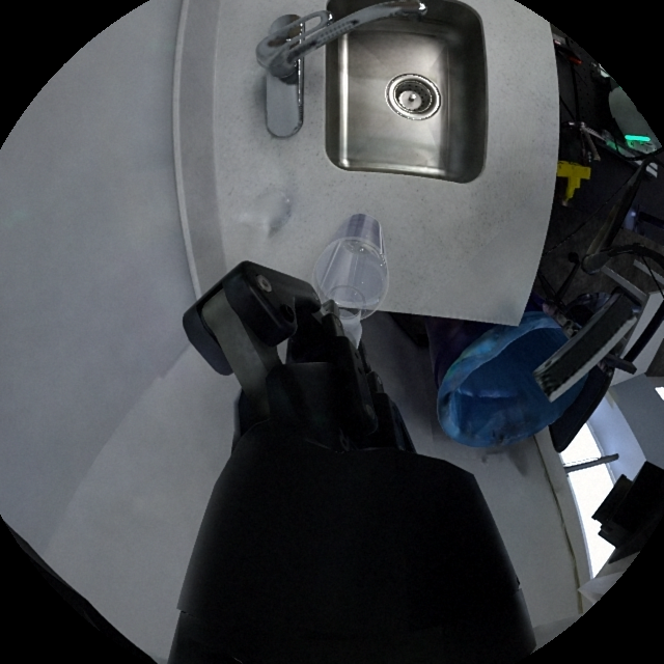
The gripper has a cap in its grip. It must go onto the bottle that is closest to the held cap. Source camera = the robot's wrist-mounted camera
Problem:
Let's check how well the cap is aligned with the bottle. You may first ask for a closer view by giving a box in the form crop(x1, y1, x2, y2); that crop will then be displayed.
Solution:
crop(280, 260, 390, 370)
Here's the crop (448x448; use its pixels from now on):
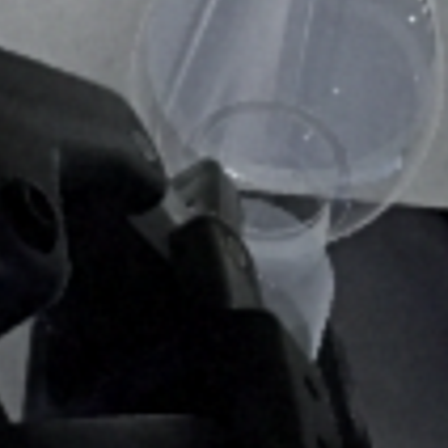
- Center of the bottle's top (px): x=263, y=183

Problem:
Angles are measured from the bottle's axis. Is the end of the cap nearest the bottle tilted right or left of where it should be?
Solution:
right

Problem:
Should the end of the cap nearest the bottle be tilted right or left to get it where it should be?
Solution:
left
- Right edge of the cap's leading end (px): x=331, y=302
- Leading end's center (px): x=243, y=276
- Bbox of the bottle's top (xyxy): [176, 101, 352, 259]
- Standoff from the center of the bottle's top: 32.2 mm
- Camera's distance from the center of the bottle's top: 19.9 cm
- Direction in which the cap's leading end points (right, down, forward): [0.26, -0.56, 0.79]
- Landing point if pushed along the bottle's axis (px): x=264, y=183
